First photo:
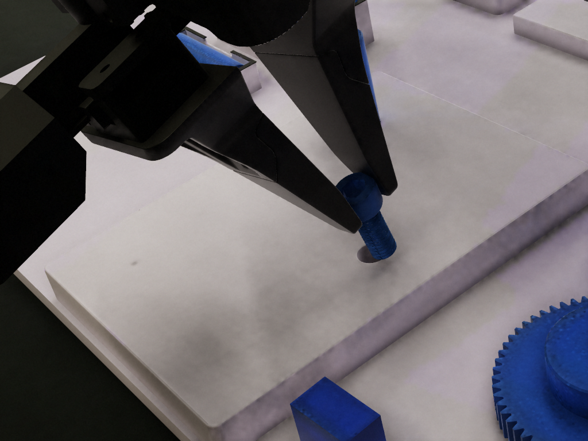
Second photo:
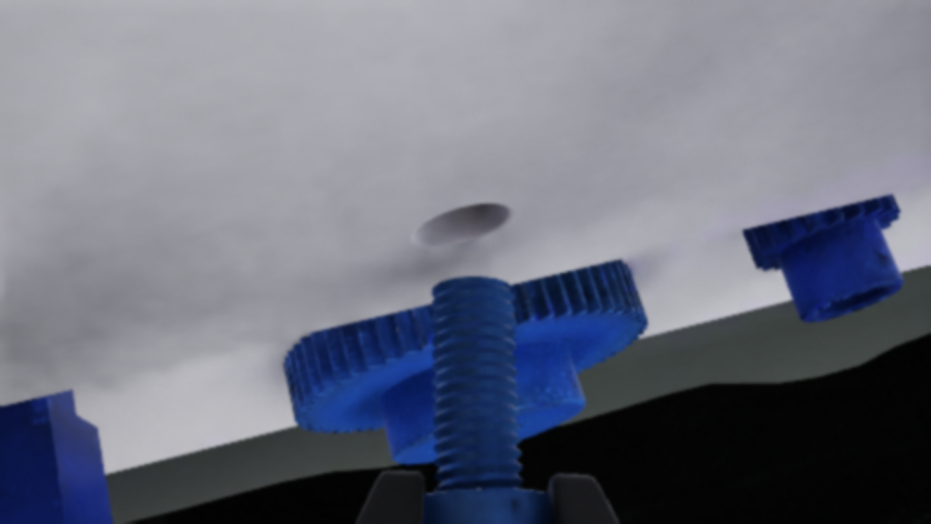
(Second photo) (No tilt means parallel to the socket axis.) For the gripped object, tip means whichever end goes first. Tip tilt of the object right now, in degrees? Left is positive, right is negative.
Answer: -14°
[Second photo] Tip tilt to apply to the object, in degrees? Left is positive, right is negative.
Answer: +14°
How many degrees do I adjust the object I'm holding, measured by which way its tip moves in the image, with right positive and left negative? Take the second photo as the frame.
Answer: -14°
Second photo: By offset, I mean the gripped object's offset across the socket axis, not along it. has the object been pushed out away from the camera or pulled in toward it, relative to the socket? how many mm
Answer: pushed out away from the camera, 6.3 mm
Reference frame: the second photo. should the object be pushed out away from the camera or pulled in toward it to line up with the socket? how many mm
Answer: pulled in toward the camera, 6.3 mm
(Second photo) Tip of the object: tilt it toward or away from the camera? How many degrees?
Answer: Toward, 2°
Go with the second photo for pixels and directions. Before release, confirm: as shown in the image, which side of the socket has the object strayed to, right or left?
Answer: Left
